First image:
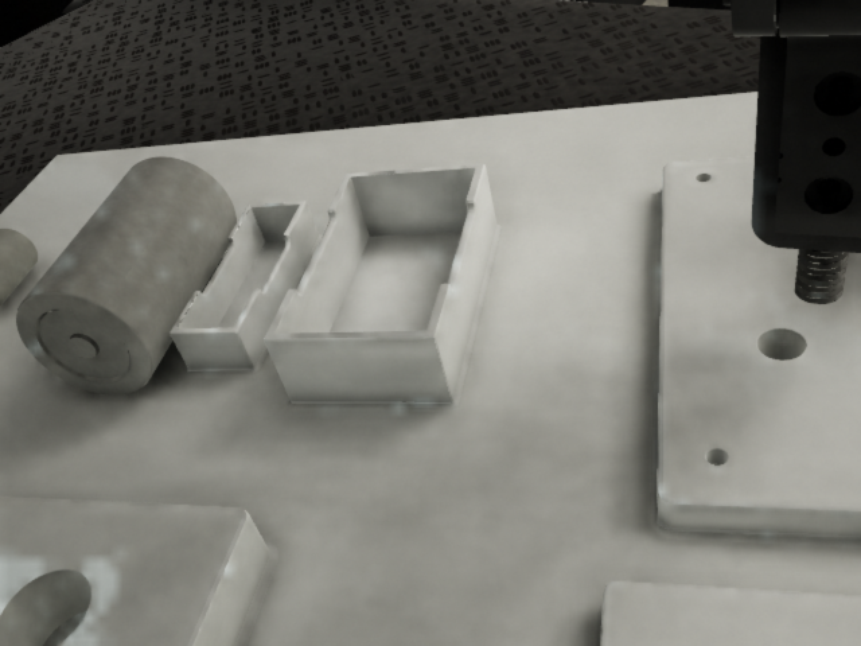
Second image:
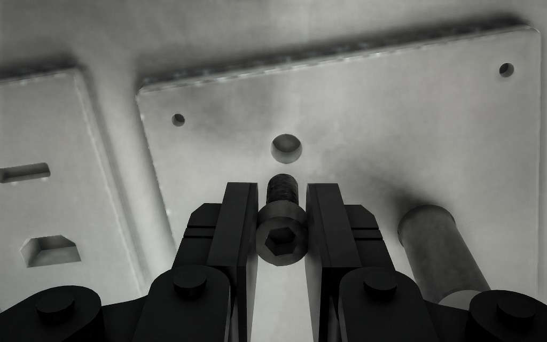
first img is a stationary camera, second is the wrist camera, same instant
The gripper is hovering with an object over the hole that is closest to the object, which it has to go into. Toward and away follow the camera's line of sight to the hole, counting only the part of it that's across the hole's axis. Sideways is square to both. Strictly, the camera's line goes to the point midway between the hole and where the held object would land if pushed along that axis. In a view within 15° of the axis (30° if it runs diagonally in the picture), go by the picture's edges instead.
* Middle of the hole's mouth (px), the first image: (781, 343)
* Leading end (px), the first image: (818, 292)
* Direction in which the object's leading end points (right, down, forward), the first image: [0.18, 0.76, 0.63]
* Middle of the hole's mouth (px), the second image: (286, 148)
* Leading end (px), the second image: (282, 187)
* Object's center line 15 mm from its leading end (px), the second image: (282, 213)
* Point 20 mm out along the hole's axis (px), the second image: (283, 176)
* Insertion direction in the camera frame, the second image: [0.05, -0.38, 0.92]
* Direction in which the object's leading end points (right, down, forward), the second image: [0.02, -0.39, 0.92]
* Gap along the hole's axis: 14 mm
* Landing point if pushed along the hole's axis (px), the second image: (284, 167)
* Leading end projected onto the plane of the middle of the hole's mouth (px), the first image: (812, 348)

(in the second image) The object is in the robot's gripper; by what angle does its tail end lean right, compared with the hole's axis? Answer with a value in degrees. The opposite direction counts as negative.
1

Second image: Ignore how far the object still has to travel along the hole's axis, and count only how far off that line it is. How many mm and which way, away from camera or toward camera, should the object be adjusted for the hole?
6 mm toward the camera.
